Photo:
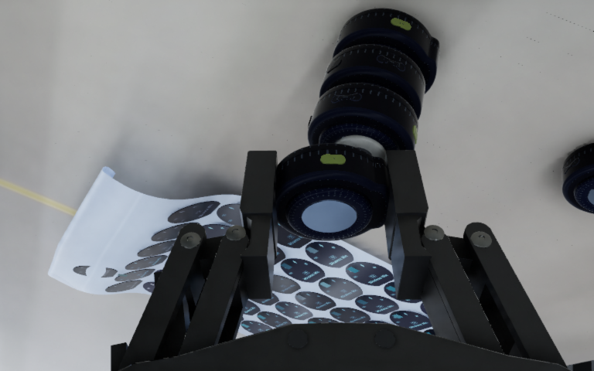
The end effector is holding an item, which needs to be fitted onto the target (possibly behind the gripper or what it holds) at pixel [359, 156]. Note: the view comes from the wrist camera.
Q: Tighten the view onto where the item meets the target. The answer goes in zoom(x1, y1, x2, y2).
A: zoom(230, 100, 420, 290)
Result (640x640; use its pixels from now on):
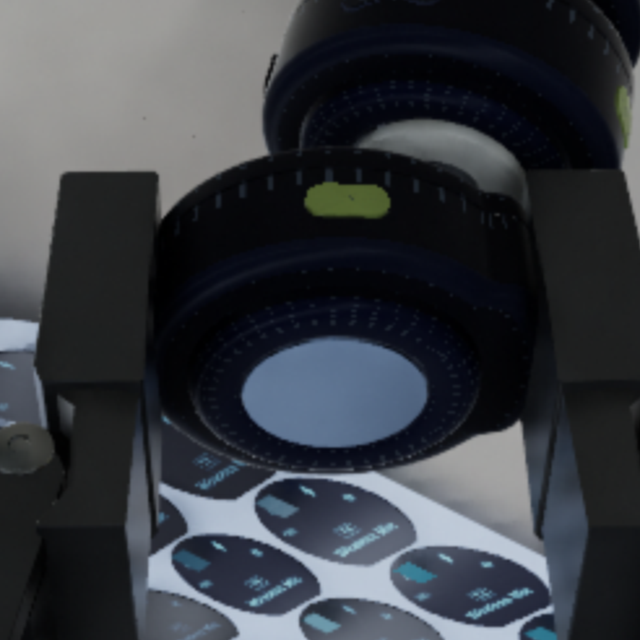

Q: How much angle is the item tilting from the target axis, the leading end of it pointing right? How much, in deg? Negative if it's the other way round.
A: -13.5

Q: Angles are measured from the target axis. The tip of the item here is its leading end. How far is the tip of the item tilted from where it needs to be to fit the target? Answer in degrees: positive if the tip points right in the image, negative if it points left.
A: -13.5°

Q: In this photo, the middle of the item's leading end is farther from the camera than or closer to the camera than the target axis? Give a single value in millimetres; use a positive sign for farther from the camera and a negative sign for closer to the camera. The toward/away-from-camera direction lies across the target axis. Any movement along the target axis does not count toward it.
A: 3

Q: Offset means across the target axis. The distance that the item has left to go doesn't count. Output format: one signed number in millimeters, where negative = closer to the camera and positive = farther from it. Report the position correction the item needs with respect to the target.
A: -3

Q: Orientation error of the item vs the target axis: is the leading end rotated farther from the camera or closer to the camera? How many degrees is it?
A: farther, 6.0°
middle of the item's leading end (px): (342,269)
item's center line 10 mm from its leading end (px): (346,372)
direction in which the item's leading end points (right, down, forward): [0.01, -0.78, 0.62]
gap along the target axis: 8 mm
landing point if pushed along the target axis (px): (362,194)
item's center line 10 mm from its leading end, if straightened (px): (313,374)
